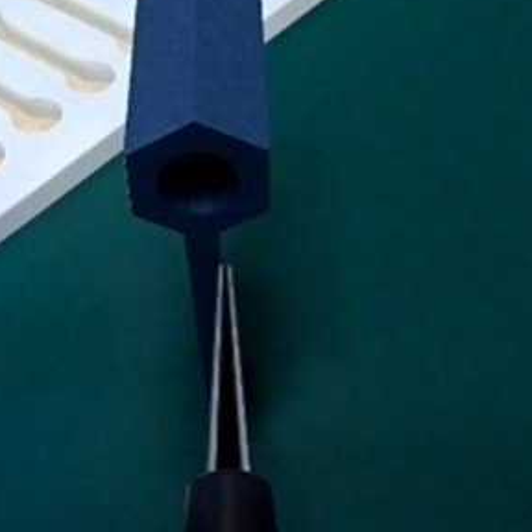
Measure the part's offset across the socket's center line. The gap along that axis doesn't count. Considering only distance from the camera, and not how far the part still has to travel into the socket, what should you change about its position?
Move it farther from the camera
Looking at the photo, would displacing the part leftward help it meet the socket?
Yes
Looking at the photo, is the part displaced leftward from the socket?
No
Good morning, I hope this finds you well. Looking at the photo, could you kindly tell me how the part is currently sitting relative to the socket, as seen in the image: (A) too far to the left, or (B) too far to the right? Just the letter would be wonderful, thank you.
B
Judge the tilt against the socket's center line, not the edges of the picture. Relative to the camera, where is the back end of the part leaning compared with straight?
Away from the camera
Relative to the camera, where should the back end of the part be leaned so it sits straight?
Toward the camera
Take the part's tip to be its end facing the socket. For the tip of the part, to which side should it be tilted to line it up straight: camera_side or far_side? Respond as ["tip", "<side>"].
["tip", "far_side"]
